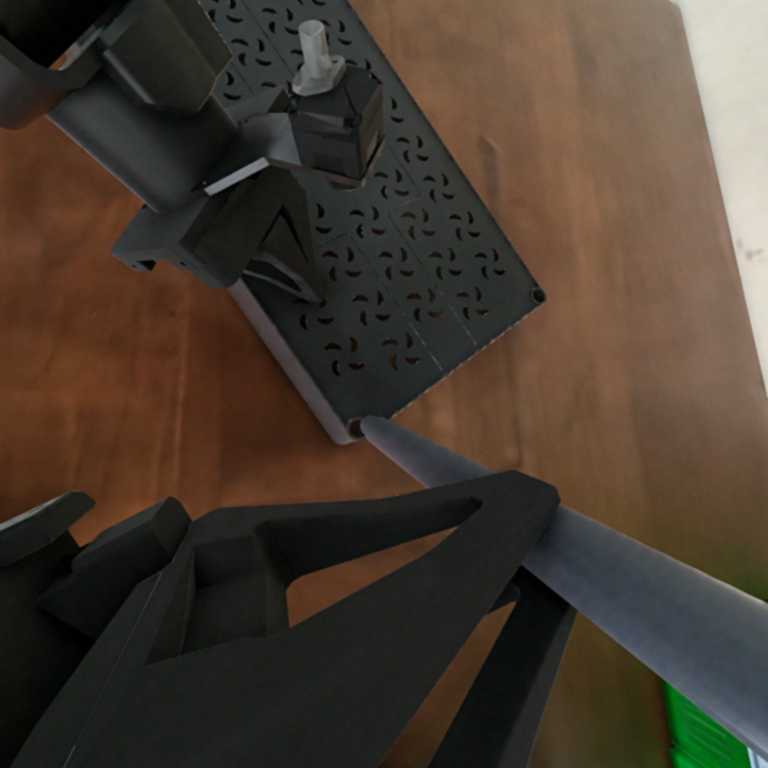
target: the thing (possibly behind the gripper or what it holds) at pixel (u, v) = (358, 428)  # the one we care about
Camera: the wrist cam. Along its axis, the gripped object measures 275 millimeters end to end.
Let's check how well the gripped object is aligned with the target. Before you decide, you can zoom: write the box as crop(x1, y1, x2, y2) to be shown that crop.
crop(310, 380, 410, 480)
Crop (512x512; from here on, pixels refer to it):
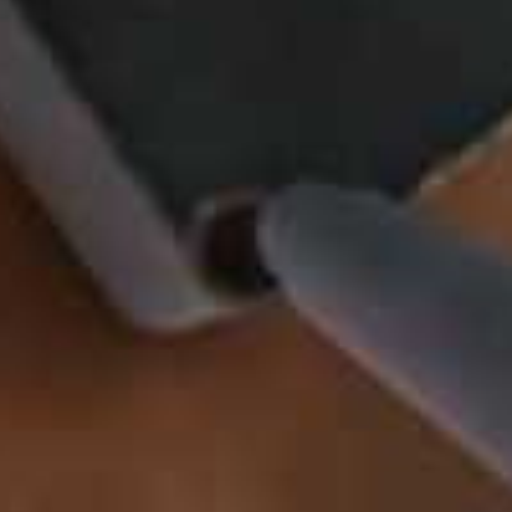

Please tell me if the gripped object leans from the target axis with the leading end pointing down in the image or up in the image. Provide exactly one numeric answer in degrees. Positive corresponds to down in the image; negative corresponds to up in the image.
-13.3

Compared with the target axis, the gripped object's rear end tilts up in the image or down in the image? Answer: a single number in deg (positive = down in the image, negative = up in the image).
13.3

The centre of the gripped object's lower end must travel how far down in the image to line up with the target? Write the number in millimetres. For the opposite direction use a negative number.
0.2
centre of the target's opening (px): (248, 249)
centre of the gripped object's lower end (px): (307, 232)
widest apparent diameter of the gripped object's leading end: 104 px
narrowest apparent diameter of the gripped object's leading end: 98 px
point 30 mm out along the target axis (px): (306, 234)
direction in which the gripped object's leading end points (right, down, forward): [-0.29, -0.05, 0.95]

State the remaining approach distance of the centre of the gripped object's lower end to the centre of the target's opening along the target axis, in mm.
Unclear when looking along the axis: probably 23 to 49 mm. A look from the side would settle it.
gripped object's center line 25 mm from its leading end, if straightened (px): (368, 216)
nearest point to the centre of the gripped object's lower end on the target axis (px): (306, 234)
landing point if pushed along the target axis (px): (248, 248)
